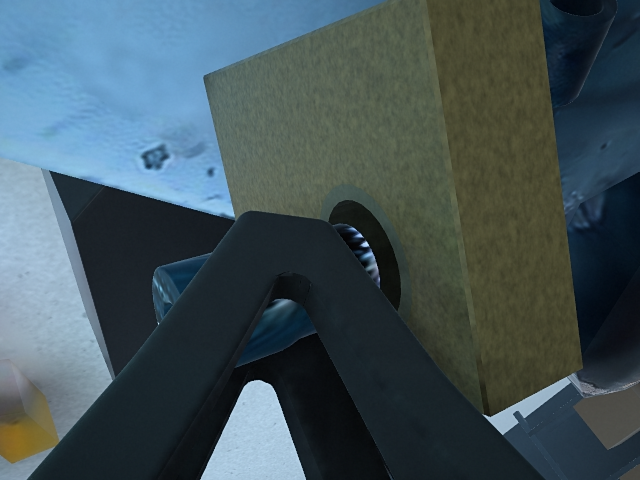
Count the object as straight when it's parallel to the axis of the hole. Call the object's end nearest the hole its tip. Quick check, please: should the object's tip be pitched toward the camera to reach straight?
Yes
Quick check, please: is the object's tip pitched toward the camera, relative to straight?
No
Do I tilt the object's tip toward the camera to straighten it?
Yes.
